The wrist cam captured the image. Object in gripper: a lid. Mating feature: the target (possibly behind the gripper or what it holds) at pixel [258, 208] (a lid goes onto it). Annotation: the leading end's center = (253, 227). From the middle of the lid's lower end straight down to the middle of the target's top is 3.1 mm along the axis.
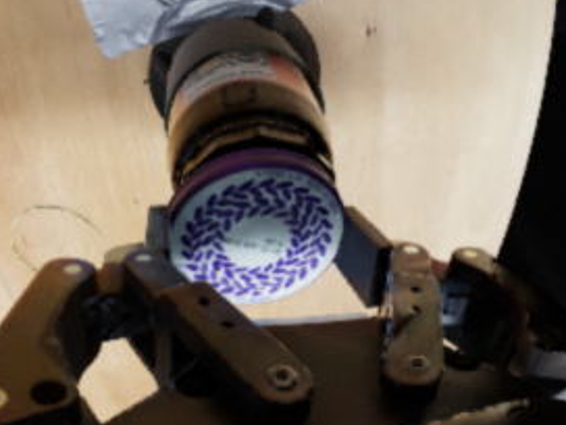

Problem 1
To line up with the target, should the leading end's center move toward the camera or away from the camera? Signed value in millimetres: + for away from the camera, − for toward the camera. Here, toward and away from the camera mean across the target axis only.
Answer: -6
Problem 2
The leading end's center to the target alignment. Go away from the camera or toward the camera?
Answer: Toward
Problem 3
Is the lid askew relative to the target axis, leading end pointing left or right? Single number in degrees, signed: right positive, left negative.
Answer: -4
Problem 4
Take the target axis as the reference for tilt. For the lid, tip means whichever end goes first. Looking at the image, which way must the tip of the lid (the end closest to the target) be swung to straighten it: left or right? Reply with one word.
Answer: right
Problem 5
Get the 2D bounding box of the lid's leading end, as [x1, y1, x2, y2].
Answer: [162, 147, 341, 290]
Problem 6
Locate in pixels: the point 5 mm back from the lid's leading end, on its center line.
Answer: (256, 236)
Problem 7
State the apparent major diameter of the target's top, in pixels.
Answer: 163 px
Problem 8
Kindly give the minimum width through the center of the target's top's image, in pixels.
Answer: 130 px
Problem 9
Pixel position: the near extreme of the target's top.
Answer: (247, 136)
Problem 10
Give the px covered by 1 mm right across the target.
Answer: 2.8
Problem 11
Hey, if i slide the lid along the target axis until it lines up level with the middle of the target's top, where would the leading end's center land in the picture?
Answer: (253, 222)
